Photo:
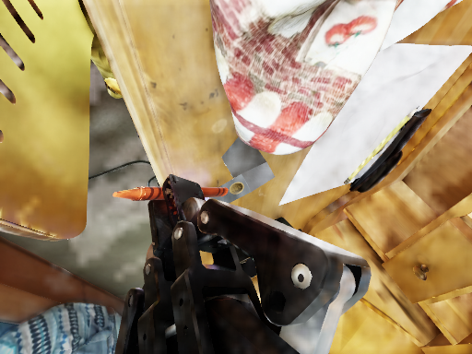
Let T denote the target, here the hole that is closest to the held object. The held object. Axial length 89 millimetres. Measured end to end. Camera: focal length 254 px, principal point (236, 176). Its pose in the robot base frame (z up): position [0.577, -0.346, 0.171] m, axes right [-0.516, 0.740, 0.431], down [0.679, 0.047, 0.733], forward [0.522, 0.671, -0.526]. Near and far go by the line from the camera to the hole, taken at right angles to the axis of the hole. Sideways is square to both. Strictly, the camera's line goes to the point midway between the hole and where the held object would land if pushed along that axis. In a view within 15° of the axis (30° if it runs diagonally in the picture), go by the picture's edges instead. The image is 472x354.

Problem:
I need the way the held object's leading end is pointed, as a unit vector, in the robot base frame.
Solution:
[0.17, 0.97, -0.18]

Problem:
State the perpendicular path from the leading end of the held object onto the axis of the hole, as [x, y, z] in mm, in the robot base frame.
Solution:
[-3.9, 1.5, 3.6]

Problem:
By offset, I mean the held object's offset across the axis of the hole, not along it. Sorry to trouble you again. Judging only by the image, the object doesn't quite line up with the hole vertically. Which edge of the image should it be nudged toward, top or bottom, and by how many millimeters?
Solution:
Bottom, 2.4 mm

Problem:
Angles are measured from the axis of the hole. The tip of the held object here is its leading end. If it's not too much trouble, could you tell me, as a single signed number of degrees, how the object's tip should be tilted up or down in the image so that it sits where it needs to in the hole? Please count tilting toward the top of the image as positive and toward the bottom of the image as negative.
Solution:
+15°

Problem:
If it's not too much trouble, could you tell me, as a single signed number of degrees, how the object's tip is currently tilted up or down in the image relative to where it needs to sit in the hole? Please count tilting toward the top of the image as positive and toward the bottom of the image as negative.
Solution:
-15°

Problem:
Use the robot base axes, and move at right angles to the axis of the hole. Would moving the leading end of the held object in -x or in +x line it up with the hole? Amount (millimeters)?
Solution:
-x, 3.9 mm

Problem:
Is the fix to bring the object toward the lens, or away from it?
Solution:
Toward the lens, 5.0 mm.

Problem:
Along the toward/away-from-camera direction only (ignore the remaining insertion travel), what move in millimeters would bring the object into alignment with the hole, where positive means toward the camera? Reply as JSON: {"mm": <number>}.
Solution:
{"mm": 5.0}
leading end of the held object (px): (222, 192)
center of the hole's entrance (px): (236, 188)
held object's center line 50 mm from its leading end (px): (174, 193)
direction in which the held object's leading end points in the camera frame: [0.55, 0.04, 0.83]
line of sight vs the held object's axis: 36 degrees
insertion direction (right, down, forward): [0.51, -0.24, 0.82]
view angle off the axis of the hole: 36 degrees
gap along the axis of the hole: 11.6 mm
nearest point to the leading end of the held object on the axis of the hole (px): (228, 192)
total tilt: 16 degrees
